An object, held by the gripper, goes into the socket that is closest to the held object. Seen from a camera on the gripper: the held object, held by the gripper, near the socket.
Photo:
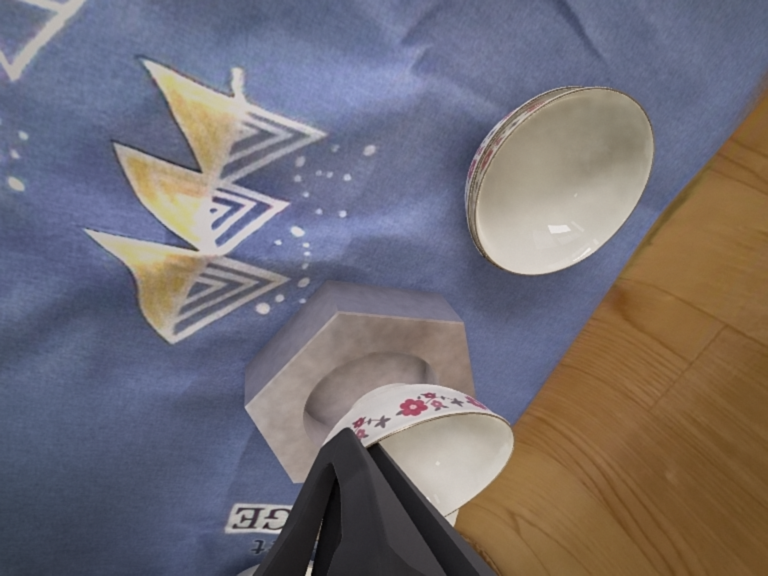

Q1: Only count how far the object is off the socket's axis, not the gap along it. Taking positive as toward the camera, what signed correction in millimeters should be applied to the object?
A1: -33 mm
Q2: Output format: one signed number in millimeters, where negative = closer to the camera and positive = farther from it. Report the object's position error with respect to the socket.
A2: -33
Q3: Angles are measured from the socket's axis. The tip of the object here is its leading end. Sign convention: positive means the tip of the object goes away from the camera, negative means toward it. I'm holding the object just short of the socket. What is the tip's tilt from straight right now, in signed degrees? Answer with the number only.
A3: -8
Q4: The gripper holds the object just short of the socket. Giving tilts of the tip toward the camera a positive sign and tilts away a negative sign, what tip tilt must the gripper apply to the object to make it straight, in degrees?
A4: -8°
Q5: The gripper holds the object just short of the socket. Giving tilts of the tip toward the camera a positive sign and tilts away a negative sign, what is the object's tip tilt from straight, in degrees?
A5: +8°
